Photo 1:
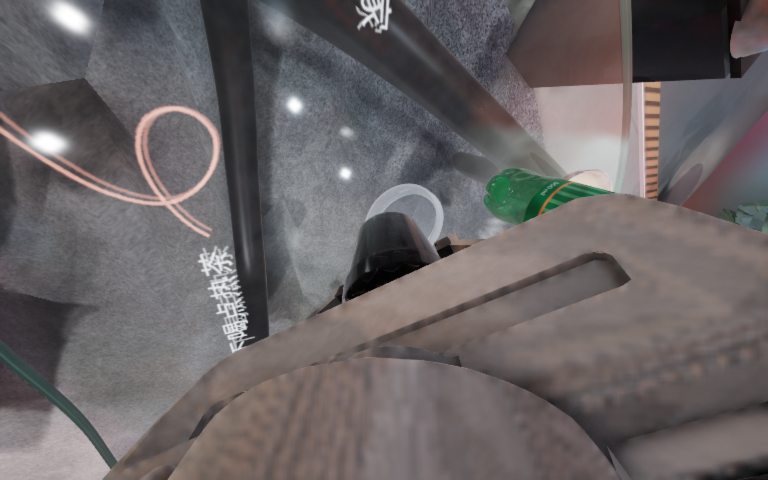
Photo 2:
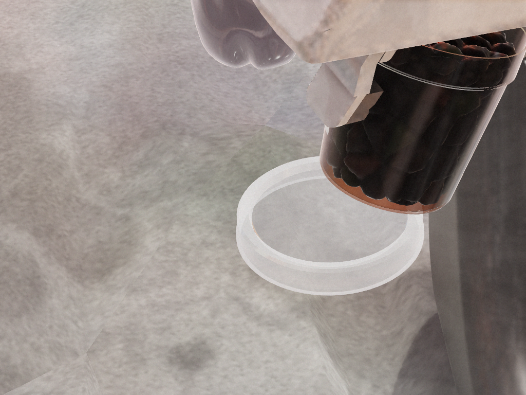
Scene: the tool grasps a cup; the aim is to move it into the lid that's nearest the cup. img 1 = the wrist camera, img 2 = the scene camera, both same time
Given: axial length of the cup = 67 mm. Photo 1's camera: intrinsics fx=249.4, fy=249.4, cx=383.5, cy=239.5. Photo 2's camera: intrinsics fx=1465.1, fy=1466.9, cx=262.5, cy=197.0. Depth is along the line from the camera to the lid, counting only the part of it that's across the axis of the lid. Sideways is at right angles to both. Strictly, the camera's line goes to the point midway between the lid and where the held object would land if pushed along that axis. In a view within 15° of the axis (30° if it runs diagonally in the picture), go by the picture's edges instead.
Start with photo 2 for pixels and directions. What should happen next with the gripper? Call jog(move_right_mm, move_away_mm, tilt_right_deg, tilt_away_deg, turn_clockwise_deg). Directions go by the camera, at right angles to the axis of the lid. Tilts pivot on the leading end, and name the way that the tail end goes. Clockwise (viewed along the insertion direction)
jog(-20.5, -7.2, -16, -10, 0)

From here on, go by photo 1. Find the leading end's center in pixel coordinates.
(389, 240)

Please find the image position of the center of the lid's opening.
(408, 229)

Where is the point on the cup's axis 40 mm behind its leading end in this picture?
(395, 274)

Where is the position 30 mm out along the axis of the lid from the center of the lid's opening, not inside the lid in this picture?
(428, 246)

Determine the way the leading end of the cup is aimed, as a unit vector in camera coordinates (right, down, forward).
[-0.08, -0.55, 0.83]

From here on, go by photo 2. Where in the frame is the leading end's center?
(384, 178)

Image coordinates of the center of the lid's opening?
(329, 209)

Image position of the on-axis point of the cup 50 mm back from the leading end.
(424, 57)

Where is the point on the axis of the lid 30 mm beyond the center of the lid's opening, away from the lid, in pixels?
(328, 144)

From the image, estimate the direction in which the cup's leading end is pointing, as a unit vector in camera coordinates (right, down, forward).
[-0.24, 0.85, 0.48]

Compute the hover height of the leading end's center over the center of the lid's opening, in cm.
0.9 cm

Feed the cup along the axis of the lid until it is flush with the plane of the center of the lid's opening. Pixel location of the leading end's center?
(384, 197)

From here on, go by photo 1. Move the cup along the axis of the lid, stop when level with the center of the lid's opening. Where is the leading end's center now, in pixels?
(384, 235)
